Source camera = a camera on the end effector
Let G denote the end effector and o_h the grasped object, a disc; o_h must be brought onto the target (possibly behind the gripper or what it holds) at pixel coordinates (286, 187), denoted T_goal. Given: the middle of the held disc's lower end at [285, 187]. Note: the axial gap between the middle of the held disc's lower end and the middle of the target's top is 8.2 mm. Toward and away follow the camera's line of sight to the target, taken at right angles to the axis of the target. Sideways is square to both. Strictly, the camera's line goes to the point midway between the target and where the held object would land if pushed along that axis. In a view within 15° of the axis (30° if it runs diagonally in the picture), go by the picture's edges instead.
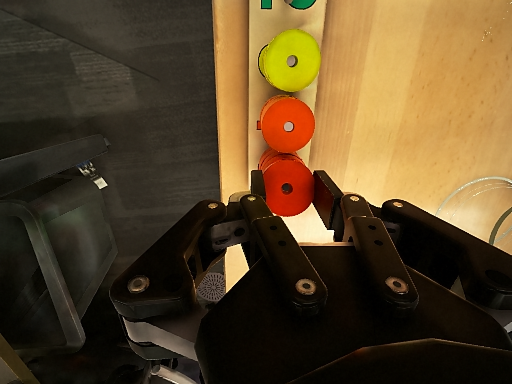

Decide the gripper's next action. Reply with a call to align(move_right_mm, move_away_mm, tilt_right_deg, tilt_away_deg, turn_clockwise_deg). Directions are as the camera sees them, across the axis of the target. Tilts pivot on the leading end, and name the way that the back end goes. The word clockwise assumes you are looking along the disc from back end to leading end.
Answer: align(1.0, 3.9, -8, 17, 0)
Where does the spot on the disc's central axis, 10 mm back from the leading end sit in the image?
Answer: [287, 188]
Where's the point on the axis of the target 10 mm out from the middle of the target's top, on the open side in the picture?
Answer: [288, 192]
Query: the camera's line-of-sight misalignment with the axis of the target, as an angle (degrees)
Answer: 25
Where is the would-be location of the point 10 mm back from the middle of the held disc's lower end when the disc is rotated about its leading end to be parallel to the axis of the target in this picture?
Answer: [287, 193]
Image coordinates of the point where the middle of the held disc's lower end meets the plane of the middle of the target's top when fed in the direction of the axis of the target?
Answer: [283, 182]
